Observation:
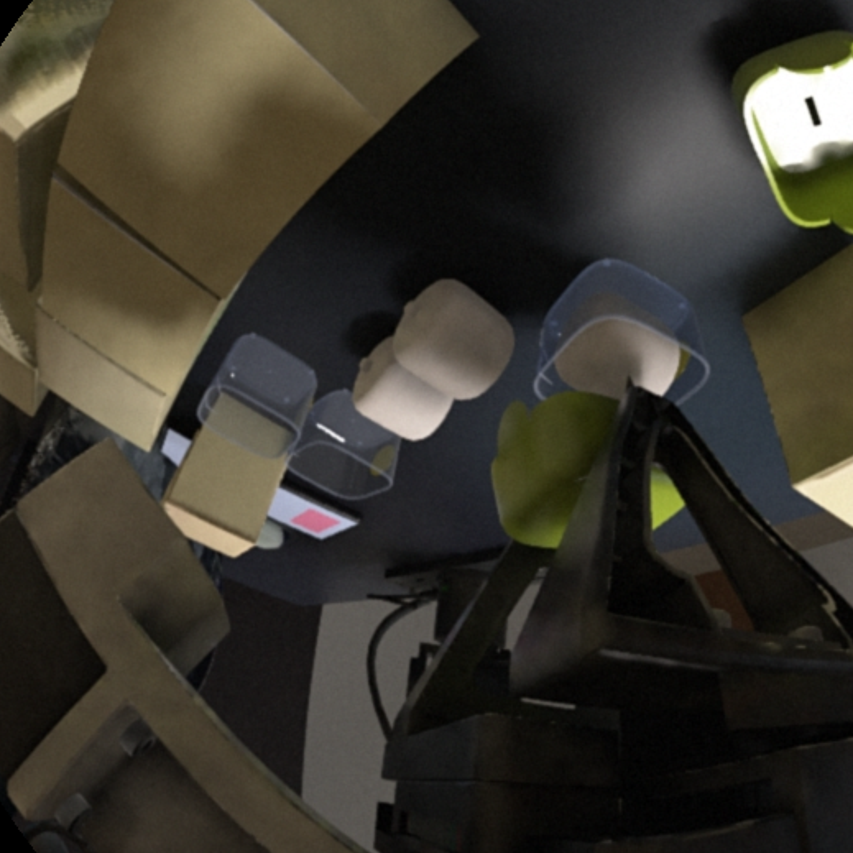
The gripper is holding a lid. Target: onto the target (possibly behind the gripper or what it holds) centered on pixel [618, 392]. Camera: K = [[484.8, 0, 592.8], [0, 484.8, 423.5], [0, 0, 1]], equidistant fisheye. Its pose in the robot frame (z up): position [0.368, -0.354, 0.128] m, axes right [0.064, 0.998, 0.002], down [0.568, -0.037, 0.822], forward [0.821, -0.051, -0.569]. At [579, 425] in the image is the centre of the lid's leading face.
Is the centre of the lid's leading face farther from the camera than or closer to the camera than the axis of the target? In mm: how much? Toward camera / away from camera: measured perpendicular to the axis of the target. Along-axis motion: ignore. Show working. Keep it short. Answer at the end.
Leading end at [579, 425], target at [618, 392]
Gap along the axis ≈ 14.4 mm
Pushed straight on, it lands at [580, 385]
Its miss has a component of 6.7 px closer to the camera
Scale that way ≈ 2.07 px/mm
Offset = 6.7 / 2.07 = 3.2 mm
Answer: Closer, 3.2 mm
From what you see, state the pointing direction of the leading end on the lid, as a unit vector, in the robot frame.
[0.04, -0.21, -0.98]
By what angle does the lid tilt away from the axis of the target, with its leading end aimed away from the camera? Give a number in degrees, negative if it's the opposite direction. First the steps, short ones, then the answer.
Leading end at [579, 425]
10 mm back along its center line: [586, 453]
If it were straight, that would be at [579, 455]
The difference has a component of 0.9 px closer to the camera
At about 1.91 px/mm, that's 0.9 / 1.91 = 0.5 mm
Its back end leans asin(0.5 / 10) = 3° that way, so its leading end points farther from the camera
Answer: 3
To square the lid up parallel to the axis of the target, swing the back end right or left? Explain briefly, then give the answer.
Leading end at [579, 425]
10 mm back along its center line: [586, 453]
If it were straight, that would be at [579, 455]
The difference has a component of 7.5 px right
At about 3.69 px/mm, that's 7.5 / 3.69 = 2.0 mm
Its back end leans asin(2.0 / 10) = 12° that way, so its leading end points left
Answer: Left
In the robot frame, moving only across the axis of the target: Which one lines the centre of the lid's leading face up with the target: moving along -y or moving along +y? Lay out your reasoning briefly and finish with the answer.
Move right ≈ 11.4 mm, along [0.05, 1.00, 0.00]
Move farther from the camera ≈ 3.3 mm, along [1.00, -0.05, 0.00]
y: 11.4 × 1.0 + 3.3 × -0.05 = 11.2 mm
Answer: +y
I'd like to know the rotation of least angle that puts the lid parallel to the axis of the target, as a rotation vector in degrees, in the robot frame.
[12, 2, 0]
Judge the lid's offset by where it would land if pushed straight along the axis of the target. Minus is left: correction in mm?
11.4 mm
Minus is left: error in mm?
-11.4 mm
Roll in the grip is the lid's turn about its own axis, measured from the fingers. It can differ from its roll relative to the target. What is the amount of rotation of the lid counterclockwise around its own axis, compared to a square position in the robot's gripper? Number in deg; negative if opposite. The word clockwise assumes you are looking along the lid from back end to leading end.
-1
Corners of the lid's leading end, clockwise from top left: [515, 395], [649, 432], [631, 448], [500, 416]
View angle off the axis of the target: 52°
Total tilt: 12°
